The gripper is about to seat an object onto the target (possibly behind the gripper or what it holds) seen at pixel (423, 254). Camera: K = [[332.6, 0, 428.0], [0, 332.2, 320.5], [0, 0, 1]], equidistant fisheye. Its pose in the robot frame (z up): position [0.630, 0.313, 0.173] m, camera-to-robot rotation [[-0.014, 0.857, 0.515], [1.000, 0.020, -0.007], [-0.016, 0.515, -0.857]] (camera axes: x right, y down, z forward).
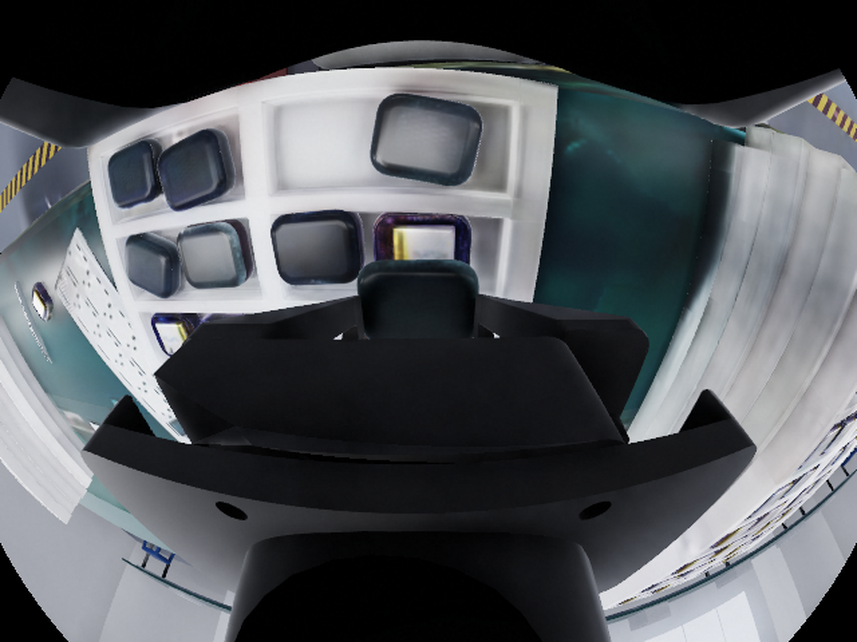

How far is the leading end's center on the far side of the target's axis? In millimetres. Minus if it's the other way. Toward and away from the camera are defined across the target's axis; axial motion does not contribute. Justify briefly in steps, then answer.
Leading end at (418, 306), target at (423, 254)
Gap along the axis ≈ 36.0 mm
Pushed straight on, it lands at (421, 270)
Its miss has a component of 16.6 px away from the camera
Scale that way ≈ 1.95 px/mm
Offset = 16.6 / 1.95 = 8.5 mm
=> 8.5
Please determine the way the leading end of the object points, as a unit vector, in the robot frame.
[-0.01, 0.02, -1.00]
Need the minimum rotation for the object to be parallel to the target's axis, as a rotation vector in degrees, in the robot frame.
[-1, -1, 0]
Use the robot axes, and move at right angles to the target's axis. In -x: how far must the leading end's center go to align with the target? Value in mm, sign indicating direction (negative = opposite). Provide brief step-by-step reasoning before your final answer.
Move right ≈ 0.4 mm, along [0.08, 1.00, 0.00]
Move away from the camera ≈ -8.5 mm, along [1.00, -0.08, 0.00]
x: 0.4 × 0.08 + -8.5 × 1.0 = -8.5 mm
=> 8.5
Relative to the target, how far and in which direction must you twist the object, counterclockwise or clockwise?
Twist it 2° clockwise.
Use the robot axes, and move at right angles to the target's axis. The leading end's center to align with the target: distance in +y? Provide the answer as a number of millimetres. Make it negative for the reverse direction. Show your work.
Move right ≈ 0.4 mm, along [0.08, 1.00, 0.00]
Move away from the camera ≈ -8.5 mm, along [1.00, -0.08, 0.00]
y: 0.4 × 1.0 + -8.5 × -0.08 = 1.1 mm
=> 1.1
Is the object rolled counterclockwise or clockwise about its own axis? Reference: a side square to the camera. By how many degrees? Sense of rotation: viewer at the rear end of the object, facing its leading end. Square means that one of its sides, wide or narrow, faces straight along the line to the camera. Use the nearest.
9° counterclockwise
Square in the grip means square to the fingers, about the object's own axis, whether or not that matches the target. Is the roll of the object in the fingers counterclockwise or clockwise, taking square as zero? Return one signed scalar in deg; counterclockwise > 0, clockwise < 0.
1
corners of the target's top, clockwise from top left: (392, 226), (455, 227), (453, 280), (393, 279)
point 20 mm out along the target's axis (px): (422, 270)
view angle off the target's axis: 20°
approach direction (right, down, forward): [0.02, -0.51, 0.86]
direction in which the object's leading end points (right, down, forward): [0.04, -0.52, 0.85]
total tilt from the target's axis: 2°
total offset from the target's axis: 8.5 mm
